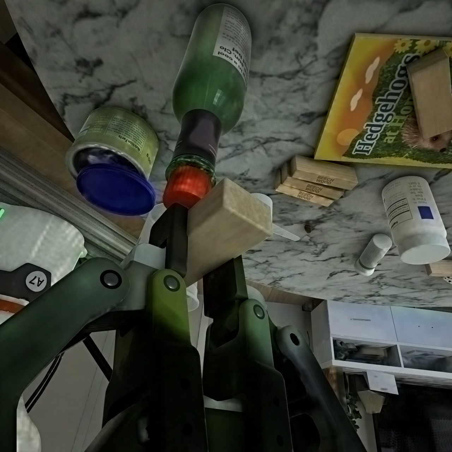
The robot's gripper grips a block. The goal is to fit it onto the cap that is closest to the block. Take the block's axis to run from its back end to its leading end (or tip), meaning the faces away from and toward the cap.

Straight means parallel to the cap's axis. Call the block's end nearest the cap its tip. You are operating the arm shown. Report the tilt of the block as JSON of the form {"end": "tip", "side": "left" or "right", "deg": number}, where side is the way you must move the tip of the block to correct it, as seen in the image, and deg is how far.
{"end": "tip", "side": "right", "deg": 2}
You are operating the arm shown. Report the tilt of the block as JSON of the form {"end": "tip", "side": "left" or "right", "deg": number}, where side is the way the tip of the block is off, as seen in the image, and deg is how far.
{"end": "tip", "side": "left", "deg": 2}
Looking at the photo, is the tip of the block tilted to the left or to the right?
To the left.
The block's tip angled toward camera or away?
away
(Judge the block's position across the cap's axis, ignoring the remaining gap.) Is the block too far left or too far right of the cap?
right
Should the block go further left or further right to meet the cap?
left
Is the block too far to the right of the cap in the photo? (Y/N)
Y
